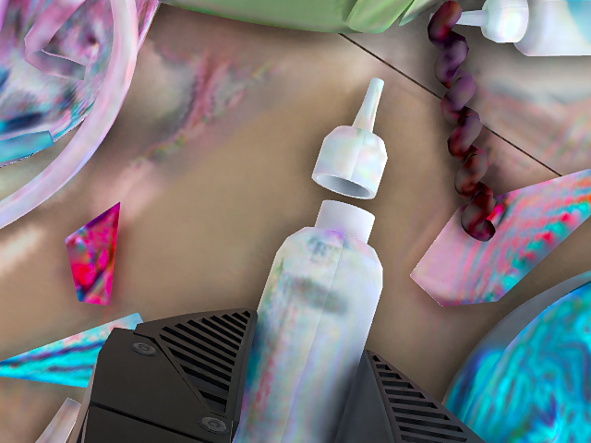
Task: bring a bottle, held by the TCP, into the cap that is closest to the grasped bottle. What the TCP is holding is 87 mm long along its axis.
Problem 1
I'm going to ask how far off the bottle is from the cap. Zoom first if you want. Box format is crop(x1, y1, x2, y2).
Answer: crop(170, 100, 440, 370)
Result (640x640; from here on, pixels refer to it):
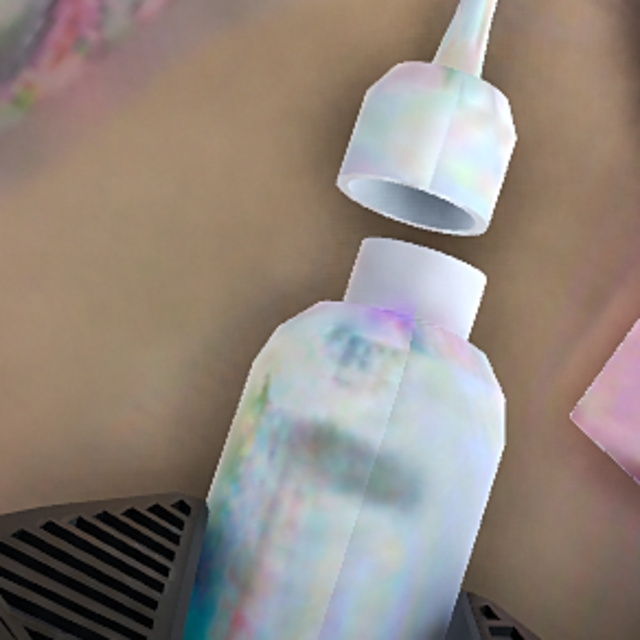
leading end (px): (424, 260)
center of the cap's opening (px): (411, 205)
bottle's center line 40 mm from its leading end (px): (319, 583)
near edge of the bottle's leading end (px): (429, 248)
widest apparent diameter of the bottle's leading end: 129 px
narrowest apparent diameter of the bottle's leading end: 25 px
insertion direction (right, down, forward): [0.31, -0.93, 0.18]
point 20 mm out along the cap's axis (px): (362, 355)
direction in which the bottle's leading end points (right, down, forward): [0.31, -0.94, 0.15]
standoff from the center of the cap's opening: 8.0 mm
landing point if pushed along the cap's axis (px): (444, 199)
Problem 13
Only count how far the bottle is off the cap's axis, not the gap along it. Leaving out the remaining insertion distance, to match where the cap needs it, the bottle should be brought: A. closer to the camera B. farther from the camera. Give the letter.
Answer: B
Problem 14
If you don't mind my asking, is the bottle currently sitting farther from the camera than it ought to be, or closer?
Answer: closer
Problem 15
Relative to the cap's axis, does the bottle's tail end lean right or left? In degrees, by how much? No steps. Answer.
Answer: 0°
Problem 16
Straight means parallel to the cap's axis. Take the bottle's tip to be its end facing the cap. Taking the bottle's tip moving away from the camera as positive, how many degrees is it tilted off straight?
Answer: -2°
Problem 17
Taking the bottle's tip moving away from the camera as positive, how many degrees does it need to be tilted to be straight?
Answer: 2°
